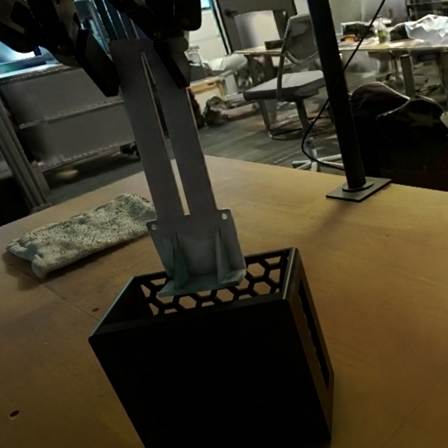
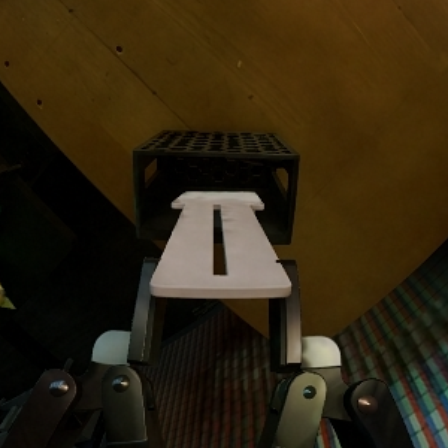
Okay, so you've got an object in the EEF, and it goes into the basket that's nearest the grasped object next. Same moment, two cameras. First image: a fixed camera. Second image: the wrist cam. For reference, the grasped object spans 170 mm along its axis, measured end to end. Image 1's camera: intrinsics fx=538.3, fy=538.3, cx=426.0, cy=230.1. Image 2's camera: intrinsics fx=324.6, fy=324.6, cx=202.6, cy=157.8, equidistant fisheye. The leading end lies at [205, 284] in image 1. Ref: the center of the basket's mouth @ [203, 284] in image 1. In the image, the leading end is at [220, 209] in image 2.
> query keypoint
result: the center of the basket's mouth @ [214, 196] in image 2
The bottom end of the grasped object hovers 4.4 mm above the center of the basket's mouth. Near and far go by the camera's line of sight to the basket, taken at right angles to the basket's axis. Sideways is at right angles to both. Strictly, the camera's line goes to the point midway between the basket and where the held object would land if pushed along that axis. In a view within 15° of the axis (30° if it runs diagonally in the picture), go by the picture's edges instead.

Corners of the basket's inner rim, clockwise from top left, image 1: [134, 278], [290, 248], [281, 291], [100, 326]
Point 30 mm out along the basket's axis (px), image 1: [189, 249]
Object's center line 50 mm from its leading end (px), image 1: [188, 218]
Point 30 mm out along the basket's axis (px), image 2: [212, 209]
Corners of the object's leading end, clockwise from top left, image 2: [186, 190], [255, 191], [254, 226], [185, 225]
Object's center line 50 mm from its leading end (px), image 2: [222, 224]
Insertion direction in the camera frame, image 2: [0.08, -0.21, 0.98]
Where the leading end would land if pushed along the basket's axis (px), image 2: [220, 207]
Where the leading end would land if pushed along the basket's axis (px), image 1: [207, 289]

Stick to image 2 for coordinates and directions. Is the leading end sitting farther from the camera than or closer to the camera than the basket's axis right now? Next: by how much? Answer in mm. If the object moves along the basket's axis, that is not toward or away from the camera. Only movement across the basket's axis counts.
Farther, 8.9 mm

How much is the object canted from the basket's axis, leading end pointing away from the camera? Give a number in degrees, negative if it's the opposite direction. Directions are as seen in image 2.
10

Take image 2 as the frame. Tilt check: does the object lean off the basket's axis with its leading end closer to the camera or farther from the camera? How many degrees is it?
Farther, 10°

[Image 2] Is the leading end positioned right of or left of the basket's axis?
Right

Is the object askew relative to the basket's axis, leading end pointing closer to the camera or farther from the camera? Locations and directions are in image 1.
Closer

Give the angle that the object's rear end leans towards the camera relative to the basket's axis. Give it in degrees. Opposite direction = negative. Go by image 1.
-8
